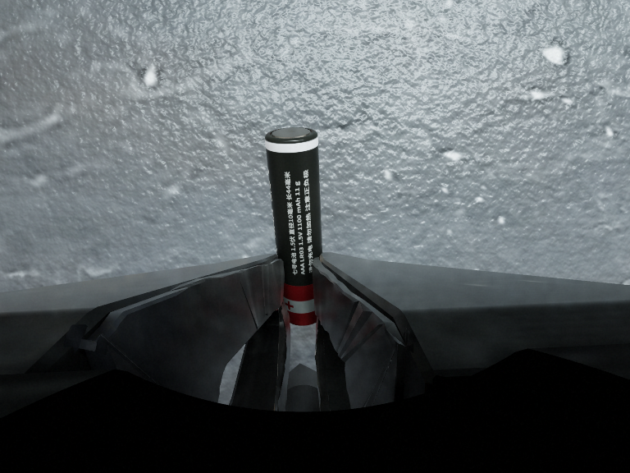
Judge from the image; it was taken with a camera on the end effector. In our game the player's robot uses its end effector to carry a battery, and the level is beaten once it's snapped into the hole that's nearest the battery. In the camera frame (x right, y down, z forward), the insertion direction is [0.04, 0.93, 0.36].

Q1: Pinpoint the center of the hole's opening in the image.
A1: [302, 400]

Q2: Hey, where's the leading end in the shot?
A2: [304, 316]

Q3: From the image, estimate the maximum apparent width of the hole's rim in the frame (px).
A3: 45 px

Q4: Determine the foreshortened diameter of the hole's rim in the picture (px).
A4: 33 px

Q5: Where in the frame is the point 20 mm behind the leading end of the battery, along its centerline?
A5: [299, 244]

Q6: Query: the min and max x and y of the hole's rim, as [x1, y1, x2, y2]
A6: [279, 384, 324, 418]

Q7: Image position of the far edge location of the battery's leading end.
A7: [303, 304]

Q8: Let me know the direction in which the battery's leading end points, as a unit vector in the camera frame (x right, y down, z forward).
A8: [0.04, 0.88, 0.47]

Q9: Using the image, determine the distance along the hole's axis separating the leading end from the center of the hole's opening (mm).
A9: 28 mm

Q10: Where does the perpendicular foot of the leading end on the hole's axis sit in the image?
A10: [296, 312]

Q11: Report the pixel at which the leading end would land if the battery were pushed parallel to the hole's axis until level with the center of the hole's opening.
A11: [309, 405]

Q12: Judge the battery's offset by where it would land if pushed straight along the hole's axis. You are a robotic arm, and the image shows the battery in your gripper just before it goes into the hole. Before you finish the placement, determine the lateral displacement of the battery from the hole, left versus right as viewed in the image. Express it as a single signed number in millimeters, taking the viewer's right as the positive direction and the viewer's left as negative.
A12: +2 mm

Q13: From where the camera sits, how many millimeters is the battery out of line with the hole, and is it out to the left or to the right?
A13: 2 mm, to the right

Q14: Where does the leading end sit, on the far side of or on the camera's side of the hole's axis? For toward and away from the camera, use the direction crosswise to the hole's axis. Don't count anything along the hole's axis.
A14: Camera's side

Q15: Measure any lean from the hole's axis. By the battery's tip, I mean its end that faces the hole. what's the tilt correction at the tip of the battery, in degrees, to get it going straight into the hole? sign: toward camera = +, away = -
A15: +7°

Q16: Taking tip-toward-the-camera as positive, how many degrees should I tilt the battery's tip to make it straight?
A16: 7 degrees

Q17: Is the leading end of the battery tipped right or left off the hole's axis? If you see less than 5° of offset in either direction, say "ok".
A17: ok
